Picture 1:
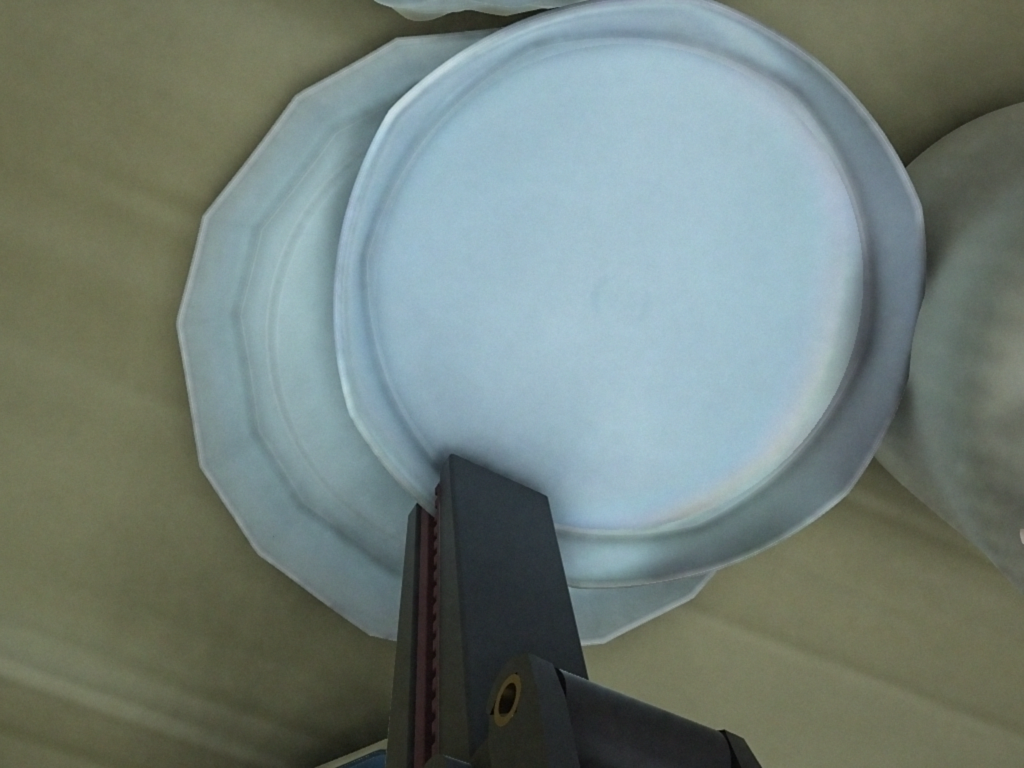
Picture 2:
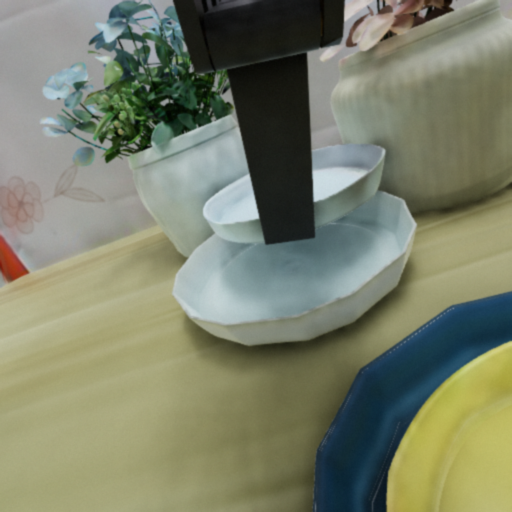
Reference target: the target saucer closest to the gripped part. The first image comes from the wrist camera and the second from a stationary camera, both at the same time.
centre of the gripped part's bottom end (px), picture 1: (619, 299)
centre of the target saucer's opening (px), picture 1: (507, 363)
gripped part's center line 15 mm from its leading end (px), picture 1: (630, 311)
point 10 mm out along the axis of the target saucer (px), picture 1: (509, 373)
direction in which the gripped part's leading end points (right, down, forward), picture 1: [-0.03, -0.24, 0.97]
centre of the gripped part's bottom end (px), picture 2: (293, 202)
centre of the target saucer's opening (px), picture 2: (282, 239)
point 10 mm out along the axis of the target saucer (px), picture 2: (277, 224)
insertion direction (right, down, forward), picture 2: [0.34, 0.83, 0.44]
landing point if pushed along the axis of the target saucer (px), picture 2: (298, 218)
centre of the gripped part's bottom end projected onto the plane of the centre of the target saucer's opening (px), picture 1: (611, 291)

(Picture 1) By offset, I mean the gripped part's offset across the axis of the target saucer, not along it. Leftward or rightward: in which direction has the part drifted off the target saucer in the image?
Rightward

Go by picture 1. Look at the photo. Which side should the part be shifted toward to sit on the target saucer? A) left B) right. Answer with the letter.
A

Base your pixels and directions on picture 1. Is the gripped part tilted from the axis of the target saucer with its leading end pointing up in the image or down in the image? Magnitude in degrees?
up, 1 deg

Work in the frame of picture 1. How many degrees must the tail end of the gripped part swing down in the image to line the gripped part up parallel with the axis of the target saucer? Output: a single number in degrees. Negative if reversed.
-1

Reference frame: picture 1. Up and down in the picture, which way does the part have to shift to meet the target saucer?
Down

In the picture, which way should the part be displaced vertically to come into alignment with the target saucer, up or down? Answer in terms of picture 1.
Down

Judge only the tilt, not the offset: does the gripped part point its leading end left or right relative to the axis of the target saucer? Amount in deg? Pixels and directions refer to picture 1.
0 deg

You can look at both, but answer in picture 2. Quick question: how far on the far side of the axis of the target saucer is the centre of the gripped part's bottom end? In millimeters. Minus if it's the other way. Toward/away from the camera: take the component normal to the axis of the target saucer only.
23.2

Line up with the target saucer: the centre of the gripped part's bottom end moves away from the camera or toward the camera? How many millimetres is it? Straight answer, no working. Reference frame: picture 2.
toward, 23.2 mm
